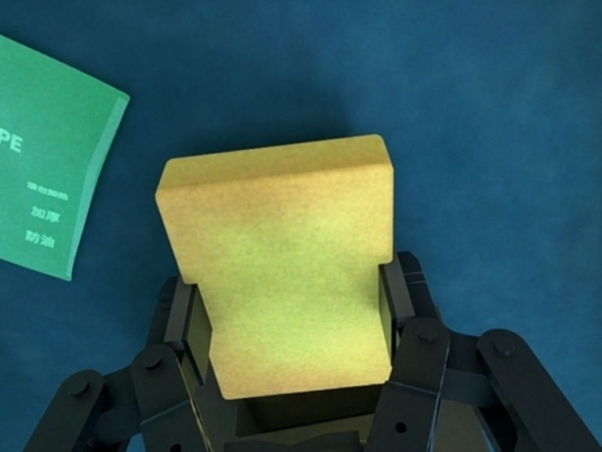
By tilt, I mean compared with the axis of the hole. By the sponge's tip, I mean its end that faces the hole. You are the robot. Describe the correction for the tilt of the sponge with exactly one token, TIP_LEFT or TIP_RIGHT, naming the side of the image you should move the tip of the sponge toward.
TIP_RIGHT
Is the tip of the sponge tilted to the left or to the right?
The tip is tilted to the left.
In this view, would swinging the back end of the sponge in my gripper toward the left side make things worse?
No
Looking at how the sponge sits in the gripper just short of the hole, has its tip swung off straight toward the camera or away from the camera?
Its tip has swung 7° away from the camera.
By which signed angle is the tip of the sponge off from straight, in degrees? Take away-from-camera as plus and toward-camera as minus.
+7°
